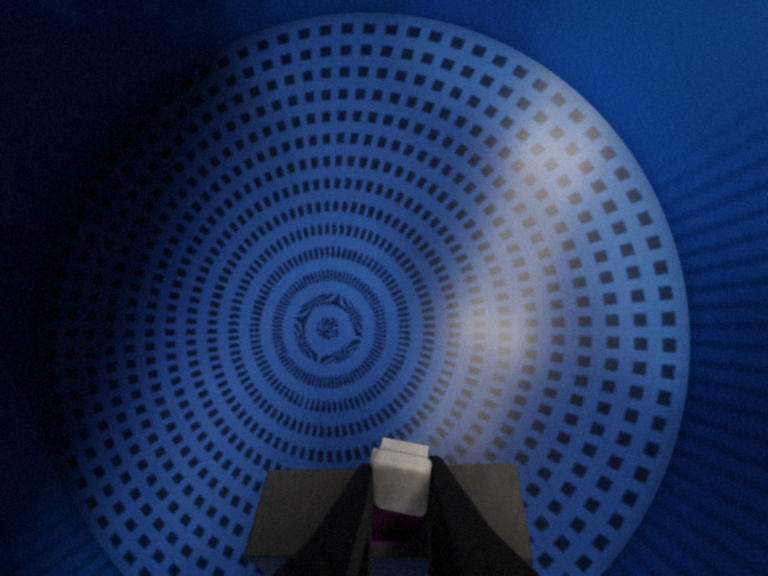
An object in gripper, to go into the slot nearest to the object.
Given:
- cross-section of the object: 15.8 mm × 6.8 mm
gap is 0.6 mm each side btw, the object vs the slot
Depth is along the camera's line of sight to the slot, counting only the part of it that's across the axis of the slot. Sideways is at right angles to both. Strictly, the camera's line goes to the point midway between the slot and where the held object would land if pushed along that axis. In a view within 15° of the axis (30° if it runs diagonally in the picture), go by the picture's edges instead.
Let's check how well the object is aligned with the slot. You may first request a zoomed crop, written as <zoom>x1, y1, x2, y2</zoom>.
<zoom>290, 376, 490, 576</zoom>
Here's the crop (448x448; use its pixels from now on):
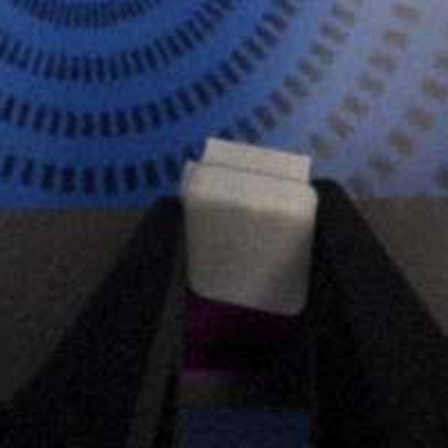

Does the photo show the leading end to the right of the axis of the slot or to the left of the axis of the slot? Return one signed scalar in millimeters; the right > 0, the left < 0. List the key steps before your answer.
Leading end at [249, 280], slot at [216, 333]
Gap along the axis ≈ 8.7 mm
Pushed straight in, it lands at [262, 309]
Its miss has a component of 51.6 px to the right
Scale that way ≈ 8.39 px/mm
Offset = 51.6 / 8.39 = 6.2 mm
=> 6.2

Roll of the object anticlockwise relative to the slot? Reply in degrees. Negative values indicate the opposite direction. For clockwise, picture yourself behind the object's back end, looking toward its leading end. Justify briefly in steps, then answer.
Across its leading end, its midline runs from [194, 268] to [305, 292]
Matched to the slot, that would run from [193, 276] to [305, 284]
So it's rolled about 8° clockwise
=> -8

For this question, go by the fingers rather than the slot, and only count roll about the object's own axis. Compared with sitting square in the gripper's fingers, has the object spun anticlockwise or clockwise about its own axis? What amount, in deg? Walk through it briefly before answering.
Across its leading end, its midline runs from [194, 268] to [305, 292]
Square in the fingers, that would run from [193, 278] to [305, 282]
So it's rolled about 10° clockwise
=> clockwise, 10 degrees

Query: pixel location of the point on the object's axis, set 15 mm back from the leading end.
[251, 216]

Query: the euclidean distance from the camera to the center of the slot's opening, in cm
13.2 cm

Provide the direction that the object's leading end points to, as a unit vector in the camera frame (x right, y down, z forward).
[0.01, 0.78, 0.63]

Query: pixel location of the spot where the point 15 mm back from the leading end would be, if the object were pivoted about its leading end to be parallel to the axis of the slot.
[224, 221]

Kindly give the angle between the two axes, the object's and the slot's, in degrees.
11 degrees
